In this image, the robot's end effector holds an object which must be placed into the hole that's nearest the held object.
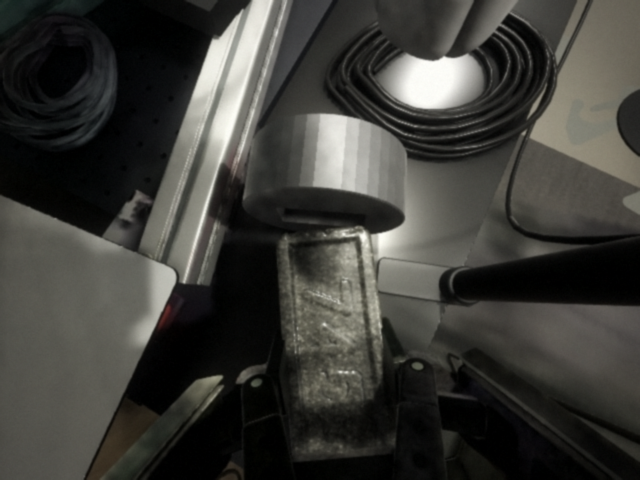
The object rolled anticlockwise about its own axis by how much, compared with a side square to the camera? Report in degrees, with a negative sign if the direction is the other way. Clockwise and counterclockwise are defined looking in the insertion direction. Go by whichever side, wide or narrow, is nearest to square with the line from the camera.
+1
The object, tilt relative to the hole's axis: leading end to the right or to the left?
Left
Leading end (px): (322, 232)
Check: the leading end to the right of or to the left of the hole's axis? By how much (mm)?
Right, 0.4 mm
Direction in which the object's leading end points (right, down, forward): [-0.10, -0.97, 0.20]
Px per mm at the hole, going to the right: 1.7
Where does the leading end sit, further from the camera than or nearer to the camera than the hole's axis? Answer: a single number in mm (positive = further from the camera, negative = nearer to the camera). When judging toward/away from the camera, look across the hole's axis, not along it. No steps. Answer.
-2.1
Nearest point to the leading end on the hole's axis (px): (321, 233)
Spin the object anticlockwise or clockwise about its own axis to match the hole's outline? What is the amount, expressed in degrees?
Clockwise, 1°
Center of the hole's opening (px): (322, 218)
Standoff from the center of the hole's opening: 8.9 mm
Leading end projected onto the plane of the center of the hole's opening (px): (323, 217)
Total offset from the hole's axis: 2.1 mm
